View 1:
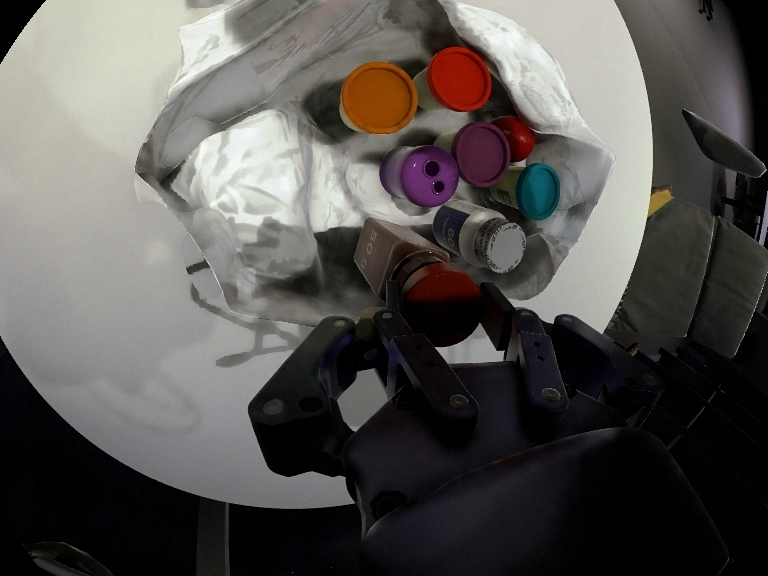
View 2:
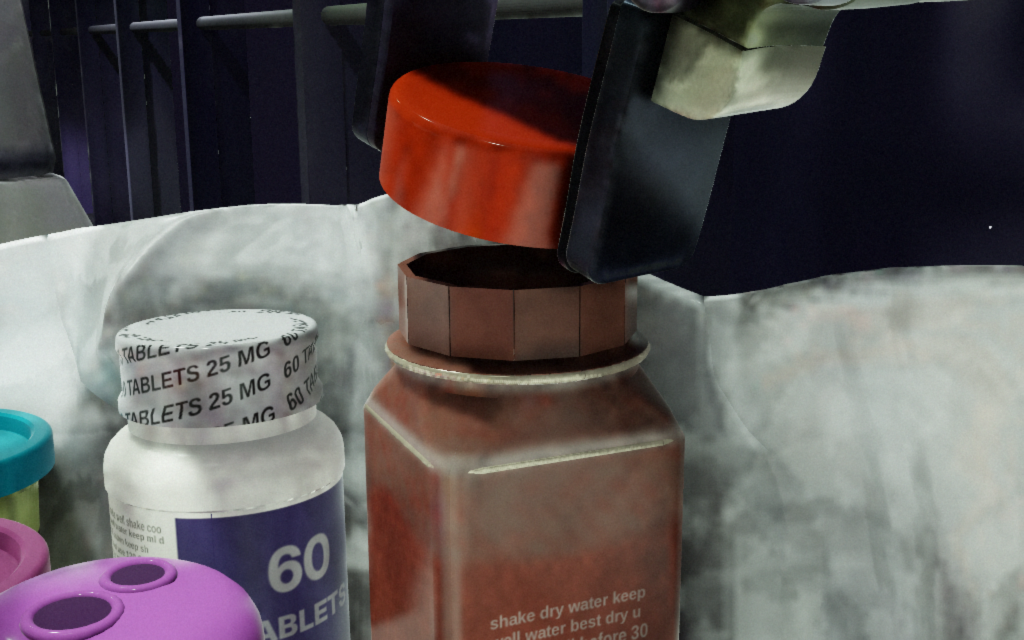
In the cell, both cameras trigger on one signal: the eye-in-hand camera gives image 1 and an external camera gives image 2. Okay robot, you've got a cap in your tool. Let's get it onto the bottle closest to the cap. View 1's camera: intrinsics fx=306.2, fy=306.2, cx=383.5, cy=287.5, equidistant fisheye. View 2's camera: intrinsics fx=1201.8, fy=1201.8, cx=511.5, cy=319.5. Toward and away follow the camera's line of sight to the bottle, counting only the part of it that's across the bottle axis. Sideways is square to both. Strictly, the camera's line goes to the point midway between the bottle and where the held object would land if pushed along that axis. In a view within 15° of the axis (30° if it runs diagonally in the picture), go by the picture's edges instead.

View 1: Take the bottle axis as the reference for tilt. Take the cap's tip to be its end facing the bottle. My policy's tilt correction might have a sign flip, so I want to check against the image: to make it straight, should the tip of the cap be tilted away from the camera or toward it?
The tip should be tilted toward the camera.
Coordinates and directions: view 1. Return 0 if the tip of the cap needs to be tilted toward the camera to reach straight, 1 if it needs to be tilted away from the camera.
0
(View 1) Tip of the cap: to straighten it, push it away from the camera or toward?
Toward
